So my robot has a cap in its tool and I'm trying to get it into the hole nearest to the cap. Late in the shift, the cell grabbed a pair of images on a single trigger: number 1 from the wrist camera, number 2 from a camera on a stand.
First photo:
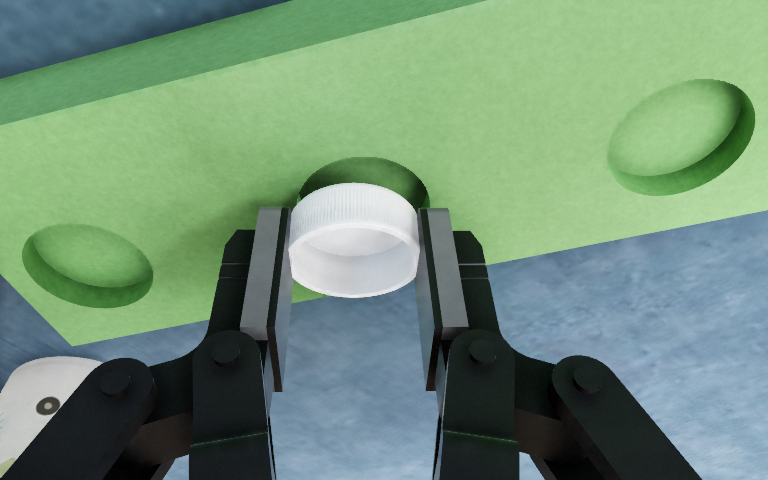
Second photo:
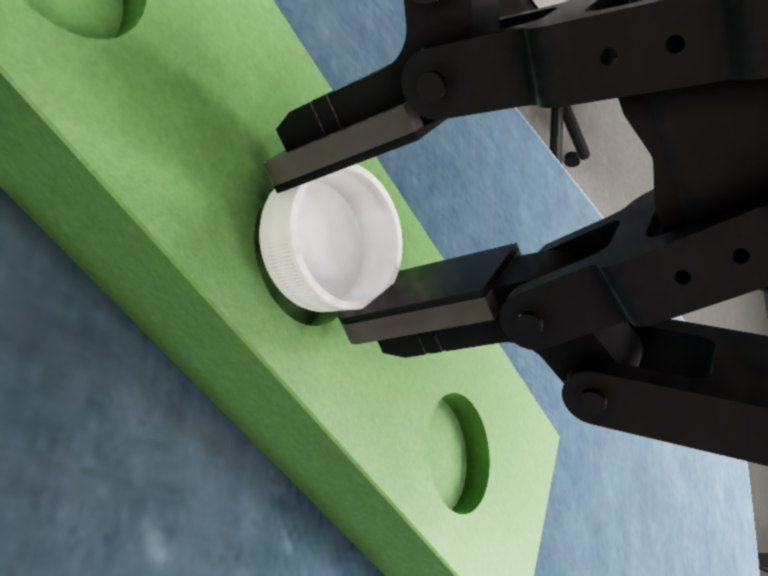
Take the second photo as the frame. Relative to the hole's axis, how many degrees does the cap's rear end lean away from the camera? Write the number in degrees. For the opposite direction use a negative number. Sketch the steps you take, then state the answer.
If it were straight, the cap would be seen about 51° from end-on
It's seen about 40° from end-on
Its rear end leans 51 - 40 = 11° closer to the camera, so its leading end points farther from the camera
Final answer: -11
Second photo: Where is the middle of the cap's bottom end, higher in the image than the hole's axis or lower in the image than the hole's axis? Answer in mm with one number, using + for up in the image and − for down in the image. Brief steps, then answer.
Leading end at (311, 243), hole at (307, 254)
Gap along the axis ≈ 3.0 mm
Pushed straight in, it lands at (301, 246)
Its miss has a component of 9.8 px up in the image
Scale that way ≈ 4.37 px/mm
Offset = 9.8 / 4.37 = 2.2 mm
Final answer: 2.2
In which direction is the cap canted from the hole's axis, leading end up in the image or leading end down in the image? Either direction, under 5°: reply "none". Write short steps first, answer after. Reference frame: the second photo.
Leading end at (311, 243)
10 mm back along its center line: (340, 236)
If it were straight, that would be at (345, 232)
The difference has a component of 2.2 px down in the image
At about 4.6 px/mm, that's 2.2 / 4.6 = 0.5 mm
Its rear end leans asin(0.5 / 10) = 3° that way, so its leading end points up in the image
Final answer: none
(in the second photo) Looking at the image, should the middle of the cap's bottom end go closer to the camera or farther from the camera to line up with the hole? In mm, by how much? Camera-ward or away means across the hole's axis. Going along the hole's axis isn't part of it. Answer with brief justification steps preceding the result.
The second photo: leading end at (311, 243), hole at (307, 254)
The first photo: leading end at (354, 218), hole at (363, 209)
Let g be the gap along the axis, d the offset away from the second photo's camera, and s the offset downward in the second photo
s ≈ -2.2 mm
In the second photo it looks 1.7 mm out along the axis: 0.77 g + 0.64 d + 0.01 s = 1.7
In the first photo it looks 2.2 mm out along the axis: 0.67 g - 0.71 d + 0.2 s = 2.2
Solving: g = 3.0 mm, d = -0.9 mm
Final answer: farther, 0.9 mm
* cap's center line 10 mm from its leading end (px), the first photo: (354, 252)
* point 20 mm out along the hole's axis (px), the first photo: (364, 268)
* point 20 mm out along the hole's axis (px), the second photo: (376, 234)
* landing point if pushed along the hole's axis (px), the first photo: (354, 210)
